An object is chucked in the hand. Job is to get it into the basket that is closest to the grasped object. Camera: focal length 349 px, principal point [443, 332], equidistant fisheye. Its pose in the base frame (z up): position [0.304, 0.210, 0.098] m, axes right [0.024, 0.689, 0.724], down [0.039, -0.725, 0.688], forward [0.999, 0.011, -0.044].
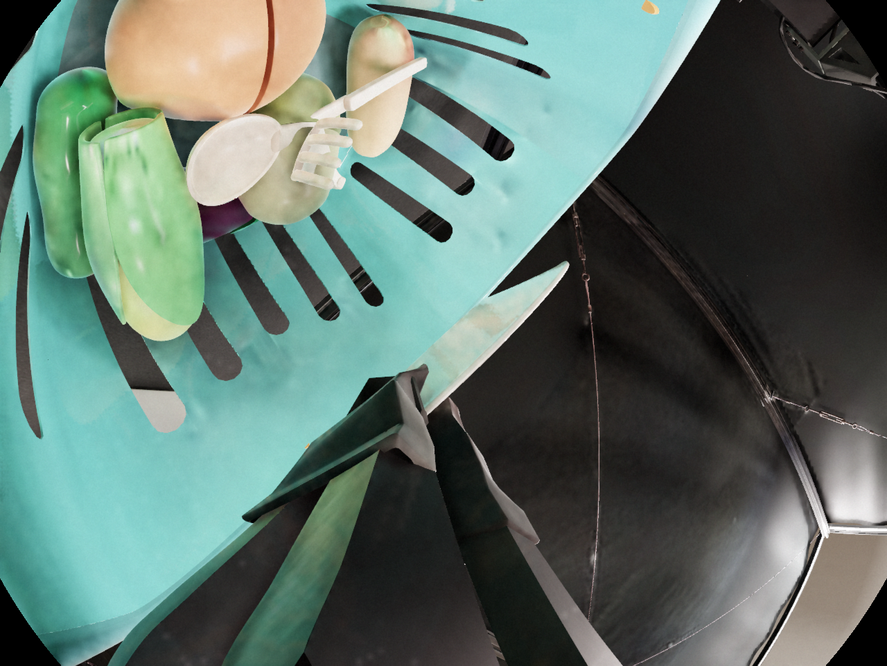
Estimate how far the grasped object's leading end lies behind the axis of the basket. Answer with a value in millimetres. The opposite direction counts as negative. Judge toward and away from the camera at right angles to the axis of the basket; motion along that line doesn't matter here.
7.6
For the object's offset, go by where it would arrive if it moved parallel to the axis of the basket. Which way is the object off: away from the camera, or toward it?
away
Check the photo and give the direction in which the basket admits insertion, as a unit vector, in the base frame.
[0.00, 0.00, -1.00]
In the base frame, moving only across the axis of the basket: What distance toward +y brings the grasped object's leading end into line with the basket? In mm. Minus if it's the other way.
19.2
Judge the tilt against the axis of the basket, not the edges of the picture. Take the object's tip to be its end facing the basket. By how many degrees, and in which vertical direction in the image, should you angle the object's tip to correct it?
3.2° down
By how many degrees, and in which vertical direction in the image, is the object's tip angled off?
3.2° up
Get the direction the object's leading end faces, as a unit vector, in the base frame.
[0.00, 0.06, -1.00]
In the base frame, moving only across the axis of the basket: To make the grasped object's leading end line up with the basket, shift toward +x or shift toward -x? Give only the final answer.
-x
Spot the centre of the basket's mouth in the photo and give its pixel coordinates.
[455, 288]
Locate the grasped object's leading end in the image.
[429, 351]
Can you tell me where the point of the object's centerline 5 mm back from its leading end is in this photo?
[440, 363]
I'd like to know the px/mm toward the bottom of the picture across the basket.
3.4
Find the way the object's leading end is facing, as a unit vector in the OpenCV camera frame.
[-0.68, -0.73, 0.04]
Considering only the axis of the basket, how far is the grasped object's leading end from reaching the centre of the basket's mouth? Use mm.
6.9 mm
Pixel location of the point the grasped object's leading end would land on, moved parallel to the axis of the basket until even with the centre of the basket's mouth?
[413, 336]
